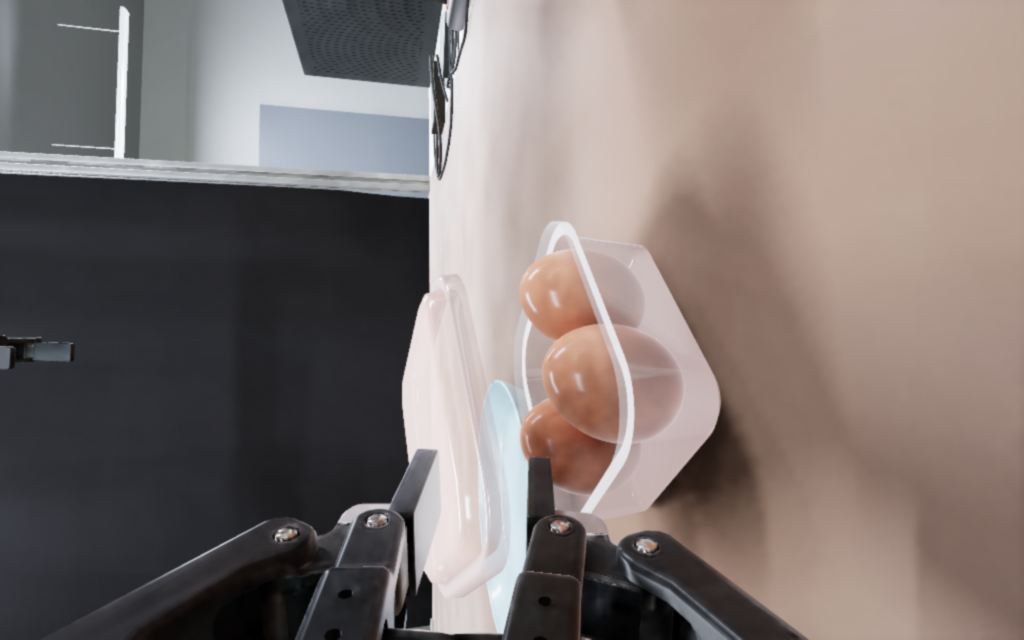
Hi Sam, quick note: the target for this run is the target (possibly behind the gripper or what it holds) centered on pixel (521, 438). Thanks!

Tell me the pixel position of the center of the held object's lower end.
(454, 437)

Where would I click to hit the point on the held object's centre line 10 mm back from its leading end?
(428, 440)

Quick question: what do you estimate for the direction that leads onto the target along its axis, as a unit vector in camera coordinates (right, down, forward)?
[0.97, 0.00, 0.23]

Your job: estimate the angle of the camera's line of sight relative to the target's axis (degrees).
76

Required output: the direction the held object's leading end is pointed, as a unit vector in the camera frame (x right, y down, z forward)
[0.94, -0.03, 0.34]

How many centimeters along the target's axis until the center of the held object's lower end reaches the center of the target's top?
2.6 cm

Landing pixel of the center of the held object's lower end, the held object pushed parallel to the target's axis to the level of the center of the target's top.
(521, 434)

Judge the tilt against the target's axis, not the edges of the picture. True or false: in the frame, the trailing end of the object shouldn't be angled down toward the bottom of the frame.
True

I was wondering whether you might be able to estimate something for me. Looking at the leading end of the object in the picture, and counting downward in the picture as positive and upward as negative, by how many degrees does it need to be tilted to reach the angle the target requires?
+3°

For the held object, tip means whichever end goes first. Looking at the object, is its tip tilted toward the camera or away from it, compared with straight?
away

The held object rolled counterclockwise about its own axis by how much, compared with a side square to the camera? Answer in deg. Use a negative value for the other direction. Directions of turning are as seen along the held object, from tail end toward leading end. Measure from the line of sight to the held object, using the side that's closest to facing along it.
20

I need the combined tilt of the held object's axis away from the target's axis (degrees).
7
